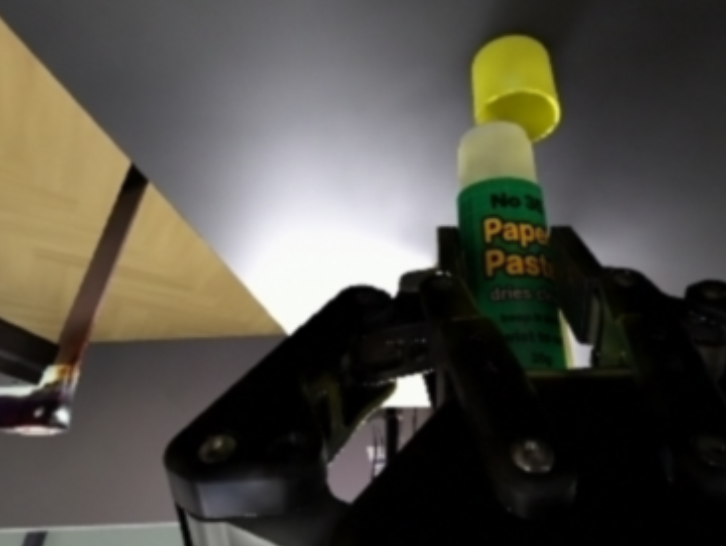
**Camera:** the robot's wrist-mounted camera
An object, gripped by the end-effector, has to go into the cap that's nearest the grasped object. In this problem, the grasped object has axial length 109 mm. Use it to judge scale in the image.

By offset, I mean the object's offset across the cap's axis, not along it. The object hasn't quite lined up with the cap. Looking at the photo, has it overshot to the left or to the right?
It has overshot to the left.
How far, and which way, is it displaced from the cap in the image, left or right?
10 mm left
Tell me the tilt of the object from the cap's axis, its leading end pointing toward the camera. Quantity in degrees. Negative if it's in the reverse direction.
7
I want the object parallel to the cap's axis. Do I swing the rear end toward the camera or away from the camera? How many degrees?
7° toward
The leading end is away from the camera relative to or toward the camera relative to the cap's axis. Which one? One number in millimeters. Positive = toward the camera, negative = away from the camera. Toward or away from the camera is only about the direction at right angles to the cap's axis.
-6
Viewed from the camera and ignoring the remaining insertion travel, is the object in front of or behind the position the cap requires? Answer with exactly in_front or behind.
behind
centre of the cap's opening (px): (517, 119)
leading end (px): (493, 139)
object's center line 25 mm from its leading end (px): (499, 199)
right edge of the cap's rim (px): (556, 114)
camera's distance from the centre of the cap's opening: 18.8 cm
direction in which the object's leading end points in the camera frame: [-0.02, -0.89, 0.45]
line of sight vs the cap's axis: 48°
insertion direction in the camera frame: [0.01, -0.83, 0.55]
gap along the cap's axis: 3 mm
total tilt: 7°
